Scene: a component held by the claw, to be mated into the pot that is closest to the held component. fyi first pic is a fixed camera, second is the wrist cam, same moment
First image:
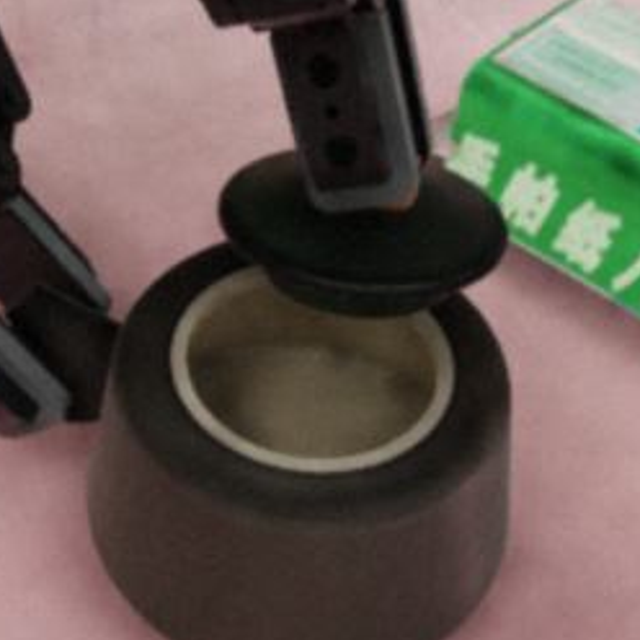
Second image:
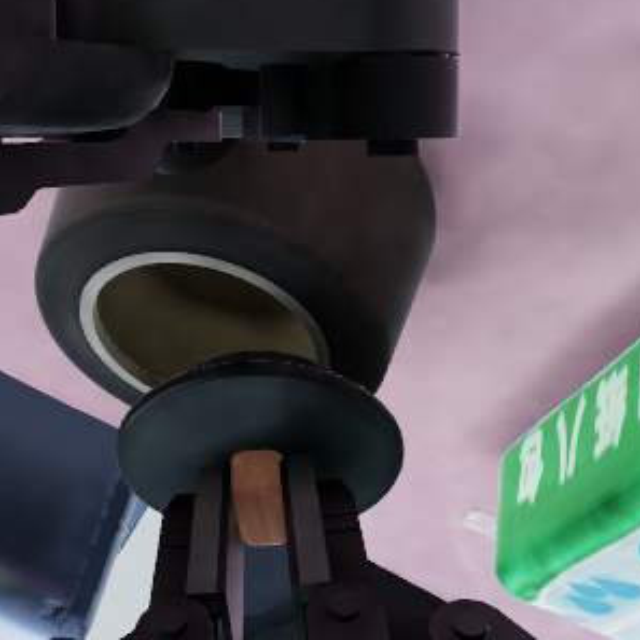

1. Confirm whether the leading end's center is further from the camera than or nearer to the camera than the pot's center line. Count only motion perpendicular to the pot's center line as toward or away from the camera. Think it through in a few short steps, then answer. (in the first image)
The first image: leading end at (355, 264), pot at (312, 357)
The second image: leading end at (259, 411), pot at (202, 343)
Let g be the gap along the axis, d the offset away from the first image's camera, and s the offset to the right in the first image
s ≈ 6.8 mm
In the first image it looks 20.6 mm out along the axis: 0.67 g + 0.74 d - 0.01 s = 20.6
In the second image it looks 10.1 mm out along the axis: 0.81 g - 0.29 d + 0.51 s = 10.1
Solving: g = 13.7 mm, d = 15.5 mm
=> further

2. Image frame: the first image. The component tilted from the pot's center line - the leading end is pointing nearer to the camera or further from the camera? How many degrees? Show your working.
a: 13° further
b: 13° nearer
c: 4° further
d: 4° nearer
If it were straight, the component would be seen about 46° from end-on
It's seen about 59° from end-on
Its back end leans 59 - 46 = 13° further from the camera, so its leading end points nearer to the camera
=> b

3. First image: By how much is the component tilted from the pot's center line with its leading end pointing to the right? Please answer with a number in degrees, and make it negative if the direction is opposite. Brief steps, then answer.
Leading end at (355, 264)
10 mm back along its center line: (361, 224)
If it were straight, that would be at (360, 230)
The difference has a component of 0.4 px to the right
At about 4.81 px/mm, that's 0.4 / 4.81 = 0.1 mm
Its back end leans asin(0.1 / 10) = 1° that way, so its leading end points to the left
=> -1
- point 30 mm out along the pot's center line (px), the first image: (323, 255)
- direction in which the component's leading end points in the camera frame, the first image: [-0.06, 0.84, 0.54]
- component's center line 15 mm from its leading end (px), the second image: (259, 471)
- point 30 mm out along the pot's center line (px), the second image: (164, 454)
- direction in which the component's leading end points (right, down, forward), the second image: [0.02, -0.65, 0.76]
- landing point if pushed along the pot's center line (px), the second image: (272, 362)
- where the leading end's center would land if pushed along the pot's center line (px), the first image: (349, 309)

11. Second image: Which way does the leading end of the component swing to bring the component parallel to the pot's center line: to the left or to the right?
right
